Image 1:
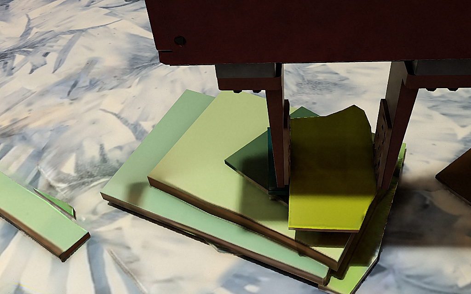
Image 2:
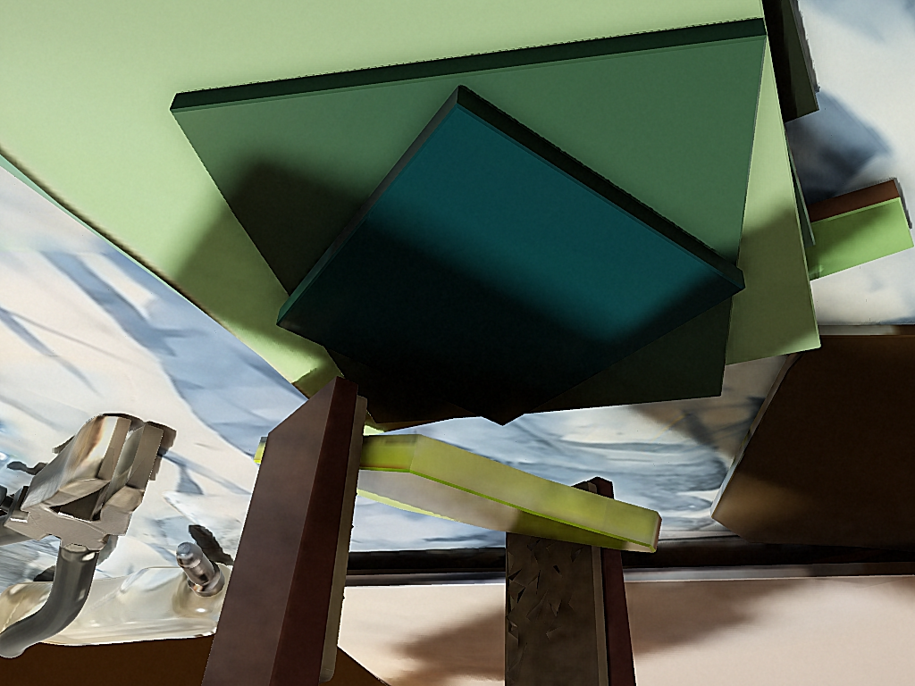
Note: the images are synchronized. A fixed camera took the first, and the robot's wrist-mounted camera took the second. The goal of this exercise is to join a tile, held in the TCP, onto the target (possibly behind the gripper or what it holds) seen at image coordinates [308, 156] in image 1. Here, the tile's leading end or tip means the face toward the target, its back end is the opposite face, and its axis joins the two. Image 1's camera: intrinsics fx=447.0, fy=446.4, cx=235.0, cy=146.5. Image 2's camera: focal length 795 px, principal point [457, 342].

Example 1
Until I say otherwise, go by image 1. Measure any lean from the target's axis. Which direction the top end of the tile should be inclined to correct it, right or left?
It should be inclined to the left.
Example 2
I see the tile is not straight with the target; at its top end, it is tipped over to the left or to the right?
It is tipped to the right.
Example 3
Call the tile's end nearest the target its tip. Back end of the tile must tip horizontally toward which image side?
Left
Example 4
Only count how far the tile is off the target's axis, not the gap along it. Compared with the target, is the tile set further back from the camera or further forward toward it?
Further forward
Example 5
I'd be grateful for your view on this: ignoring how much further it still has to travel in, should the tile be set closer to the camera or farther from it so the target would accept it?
farther
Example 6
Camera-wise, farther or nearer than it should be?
Nearer
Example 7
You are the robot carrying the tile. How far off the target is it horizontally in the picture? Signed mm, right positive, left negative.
+12 mm
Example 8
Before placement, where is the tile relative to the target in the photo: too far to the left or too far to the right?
It's too far to the right.
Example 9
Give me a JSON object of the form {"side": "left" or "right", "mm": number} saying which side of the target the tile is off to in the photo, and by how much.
{"side": "right", "mm": 12}
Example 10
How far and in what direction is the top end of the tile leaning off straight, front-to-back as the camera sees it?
21° toward the camera
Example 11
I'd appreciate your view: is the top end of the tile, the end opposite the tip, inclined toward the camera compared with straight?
Yes
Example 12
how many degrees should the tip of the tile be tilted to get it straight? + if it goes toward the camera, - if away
+21°
